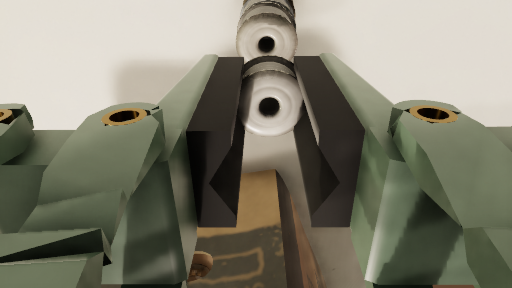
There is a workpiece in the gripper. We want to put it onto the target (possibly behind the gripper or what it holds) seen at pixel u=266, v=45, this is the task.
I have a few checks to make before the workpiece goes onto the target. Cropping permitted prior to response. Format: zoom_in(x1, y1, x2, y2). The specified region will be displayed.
zoom_in(190, 0, 350, 160)
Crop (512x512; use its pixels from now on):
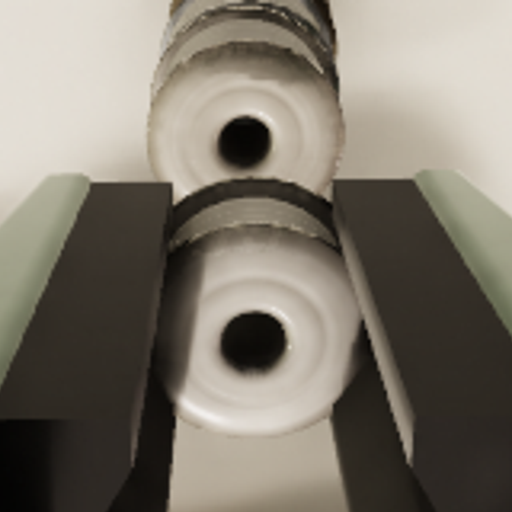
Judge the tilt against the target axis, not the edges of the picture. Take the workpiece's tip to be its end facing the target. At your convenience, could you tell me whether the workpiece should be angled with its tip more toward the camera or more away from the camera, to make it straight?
Toward
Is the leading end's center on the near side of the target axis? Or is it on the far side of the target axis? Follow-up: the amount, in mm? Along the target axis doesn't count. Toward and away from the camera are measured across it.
far side, 4 mm
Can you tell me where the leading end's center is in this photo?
[251, 280]
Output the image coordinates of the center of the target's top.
[245, 144]
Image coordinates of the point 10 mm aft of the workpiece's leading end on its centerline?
[253, 332]
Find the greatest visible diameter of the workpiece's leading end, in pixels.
226 px
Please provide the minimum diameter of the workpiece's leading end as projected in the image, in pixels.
202 px
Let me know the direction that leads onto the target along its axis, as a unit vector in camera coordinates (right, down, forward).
[0.01, -0.66, 0.75]
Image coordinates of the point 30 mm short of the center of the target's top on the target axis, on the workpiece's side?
[251, 290]
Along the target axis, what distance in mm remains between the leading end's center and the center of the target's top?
22 mm
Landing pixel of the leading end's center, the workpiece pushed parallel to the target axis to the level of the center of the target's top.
[247, 179]
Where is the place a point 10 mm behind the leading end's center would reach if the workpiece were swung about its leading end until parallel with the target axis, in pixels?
[254, 339]
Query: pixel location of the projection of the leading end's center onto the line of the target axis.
[249, 242]
